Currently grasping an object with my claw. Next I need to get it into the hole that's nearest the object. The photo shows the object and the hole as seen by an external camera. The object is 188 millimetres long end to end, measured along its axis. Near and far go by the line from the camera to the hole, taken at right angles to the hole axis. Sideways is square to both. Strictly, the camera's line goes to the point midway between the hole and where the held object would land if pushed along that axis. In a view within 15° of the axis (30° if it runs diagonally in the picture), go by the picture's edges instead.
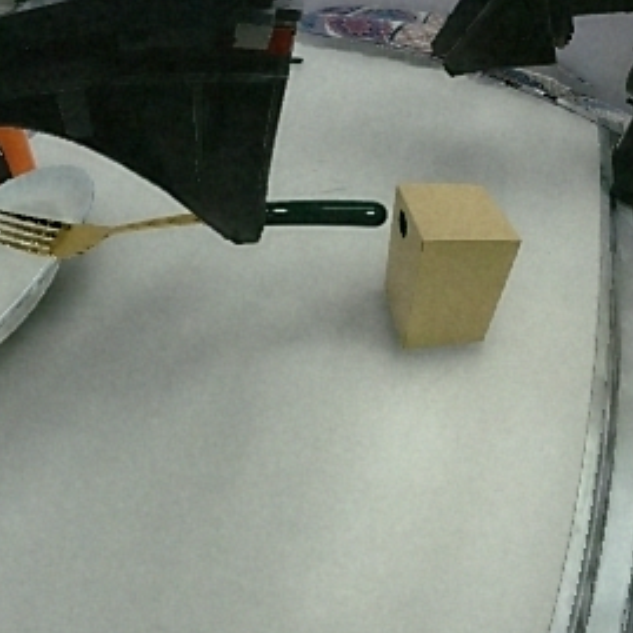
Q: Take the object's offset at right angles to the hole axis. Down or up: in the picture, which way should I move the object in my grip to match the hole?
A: down
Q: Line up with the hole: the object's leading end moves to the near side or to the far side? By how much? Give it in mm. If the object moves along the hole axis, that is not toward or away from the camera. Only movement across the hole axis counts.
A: Unclear from this view: probably between 1 mm to the near side and 18 mm to the far side. A closer look or another angle would help.
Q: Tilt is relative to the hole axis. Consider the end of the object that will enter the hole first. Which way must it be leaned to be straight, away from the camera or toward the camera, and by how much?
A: Toward the camera, 3°
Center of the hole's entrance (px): (402,224)
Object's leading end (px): (386,214)
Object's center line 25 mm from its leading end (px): (331,213)
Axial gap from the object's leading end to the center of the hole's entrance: 8 mm
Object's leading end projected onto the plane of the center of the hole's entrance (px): (404,214)
